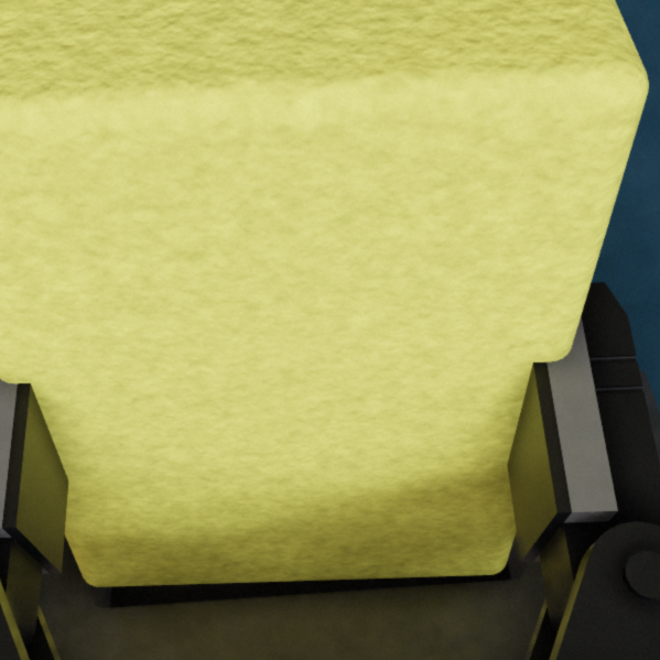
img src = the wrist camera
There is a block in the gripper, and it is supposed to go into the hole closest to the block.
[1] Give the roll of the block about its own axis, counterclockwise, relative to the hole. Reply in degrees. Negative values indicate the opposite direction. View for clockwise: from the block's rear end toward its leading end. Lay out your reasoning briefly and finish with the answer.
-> Across its leading end, its midline runs from (93, 522) to (492, 508)
Matched to the hole, that would run from (93, 527) to (491, 503)
So it's rolled about 2° clockwise
Answer: -2
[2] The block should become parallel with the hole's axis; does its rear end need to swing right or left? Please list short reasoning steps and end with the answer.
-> Leading end at (291, 515)
50 mm back along its center line: (280, 330)
If it were straight, that would be at (268, 336)
The difference has a component of 12.0 px right
At about 7.43 px/mm, that's 12.0 / 7.43 = 1.6 mm
Its rear end leans asin(1.6 / 50) = 2° that way, so its leading end points left
Answer: Left
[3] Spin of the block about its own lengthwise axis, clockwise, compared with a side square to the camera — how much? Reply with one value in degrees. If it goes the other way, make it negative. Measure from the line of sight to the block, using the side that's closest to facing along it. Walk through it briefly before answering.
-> Across its leading end, its midline runs from (93, 522) to (492, 508)
Square to the camera, that would run from (93, 526) to (491, 504)
So it's rolled about 1° clockwise
Answer: +1
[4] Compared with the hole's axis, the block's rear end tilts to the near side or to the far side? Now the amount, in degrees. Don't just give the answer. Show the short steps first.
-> If it were straight, the block would be seen about 28° from end-on
It's seen about 29° from end-on
Its rear end leans 29 - 28 = 1° to the far side, so its leading end points to the near side
Answer: Far side, 1°
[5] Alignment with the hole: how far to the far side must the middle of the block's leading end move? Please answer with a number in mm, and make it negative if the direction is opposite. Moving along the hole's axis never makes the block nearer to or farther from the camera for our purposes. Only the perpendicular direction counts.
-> +1.6
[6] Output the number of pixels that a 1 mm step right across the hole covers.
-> 5.7
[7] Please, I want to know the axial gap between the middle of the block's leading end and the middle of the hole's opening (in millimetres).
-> 1.9 mm
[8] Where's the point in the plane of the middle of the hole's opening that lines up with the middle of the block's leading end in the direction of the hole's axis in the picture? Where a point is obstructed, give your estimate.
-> (292, 520)
